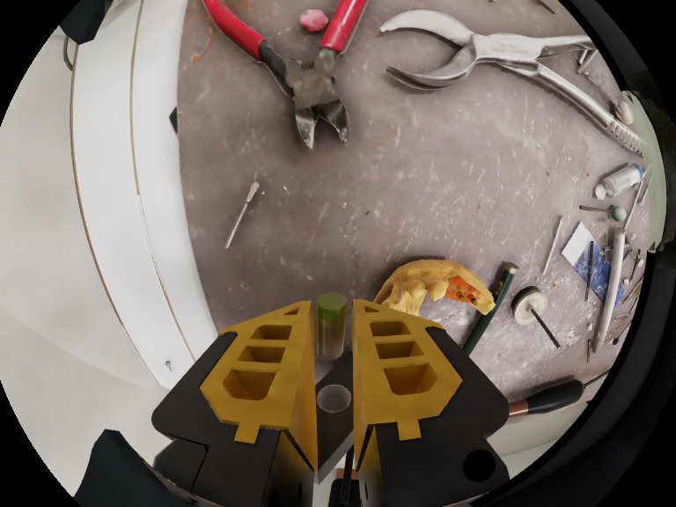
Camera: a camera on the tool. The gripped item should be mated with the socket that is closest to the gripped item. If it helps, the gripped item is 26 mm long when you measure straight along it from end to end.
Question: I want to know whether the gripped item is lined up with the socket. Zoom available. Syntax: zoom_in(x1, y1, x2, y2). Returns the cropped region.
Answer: zoom_in(230, 260, 420, 450)
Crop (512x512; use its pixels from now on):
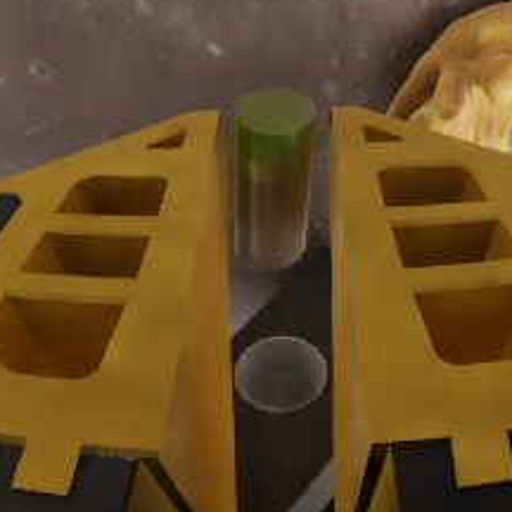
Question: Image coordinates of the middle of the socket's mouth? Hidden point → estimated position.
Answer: (280, 373)
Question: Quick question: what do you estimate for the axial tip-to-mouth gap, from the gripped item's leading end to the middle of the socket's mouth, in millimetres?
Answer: 31
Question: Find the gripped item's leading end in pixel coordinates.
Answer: (269, 244)
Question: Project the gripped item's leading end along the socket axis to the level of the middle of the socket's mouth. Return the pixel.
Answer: (266, 352)
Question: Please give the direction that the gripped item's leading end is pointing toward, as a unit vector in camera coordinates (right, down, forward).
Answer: [-0.04, 0.92, 0.39]
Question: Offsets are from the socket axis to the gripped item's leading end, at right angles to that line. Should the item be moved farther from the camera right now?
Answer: No
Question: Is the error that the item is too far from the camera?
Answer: Yes
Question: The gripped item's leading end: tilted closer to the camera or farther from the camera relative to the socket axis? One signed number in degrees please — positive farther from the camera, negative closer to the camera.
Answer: -1
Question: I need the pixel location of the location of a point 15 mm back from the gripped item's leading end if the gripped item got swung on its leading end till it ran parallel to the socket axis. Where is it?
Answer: (272, 175)
